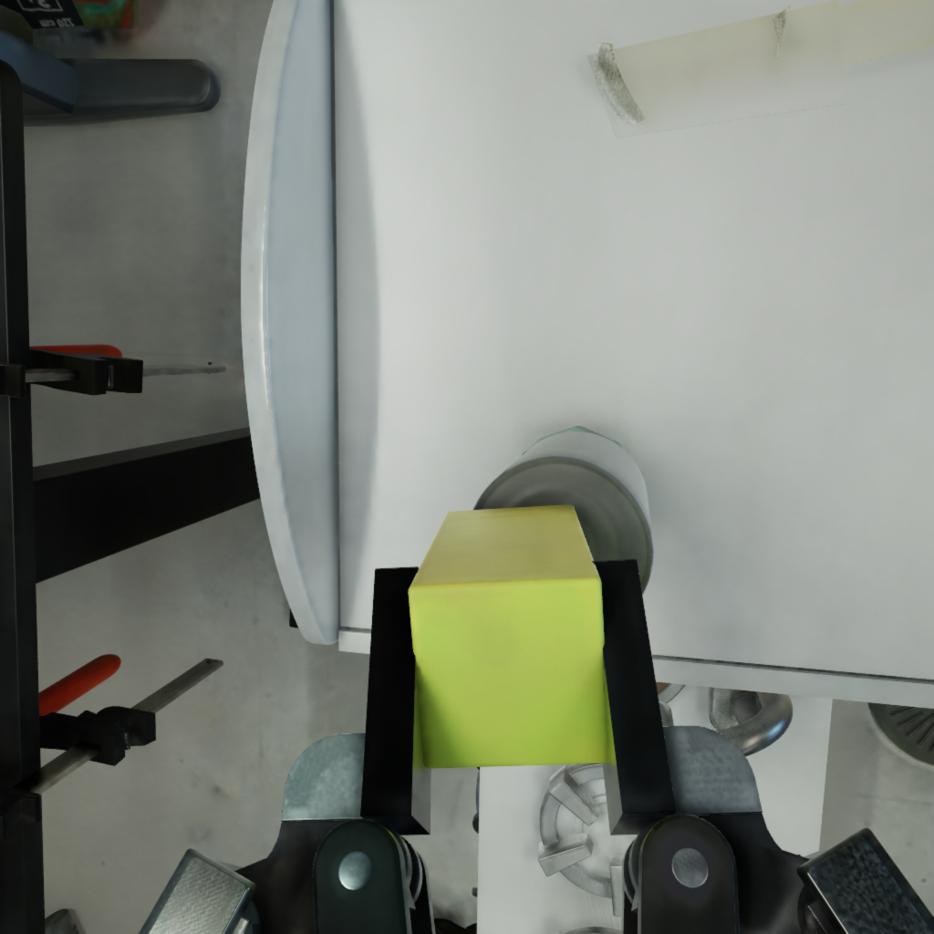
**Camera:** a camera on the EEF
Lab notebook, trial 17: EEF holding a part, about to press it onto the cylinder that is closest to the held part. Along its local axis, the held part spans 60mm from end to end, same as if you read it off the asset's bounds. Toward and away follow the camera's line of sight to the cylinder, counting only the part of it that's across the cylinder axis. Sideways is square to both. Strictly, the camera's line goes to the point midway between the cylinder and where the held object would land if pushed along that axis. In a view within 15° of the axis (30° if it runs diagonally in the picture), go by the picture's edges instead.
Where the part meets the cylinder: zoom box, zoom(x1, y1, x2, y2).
zoom(320, 280, 790, 750)
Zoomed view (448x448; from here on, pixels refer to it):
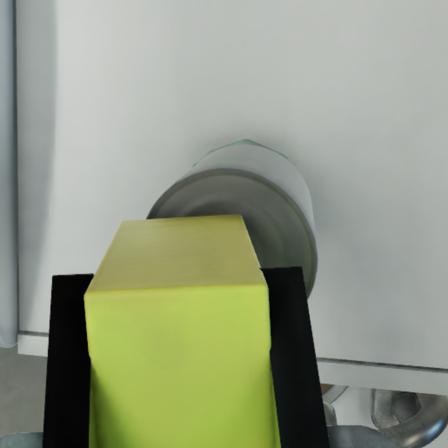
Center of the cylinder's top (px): [224, 259]
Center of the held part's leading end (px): [184, 276]
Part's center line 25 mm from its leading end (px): [183, 308]
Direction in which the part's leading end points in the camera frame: [0.07, -0.13, 0.99]
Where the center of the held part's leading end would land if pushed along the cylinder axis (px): [187, 271]

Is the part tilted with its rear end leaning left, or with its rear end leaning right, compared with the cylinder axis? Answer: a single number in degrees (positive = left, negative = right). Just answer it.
-7

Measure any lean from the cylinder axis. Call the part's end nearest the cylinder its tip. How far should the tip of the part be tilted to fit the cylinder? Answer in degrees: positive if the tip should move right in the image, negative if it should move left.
+7°

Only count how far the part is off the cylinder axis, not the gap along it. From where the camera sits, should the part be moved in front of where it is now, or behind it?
in front

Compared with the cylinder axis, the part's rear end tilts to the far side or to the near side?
Near side
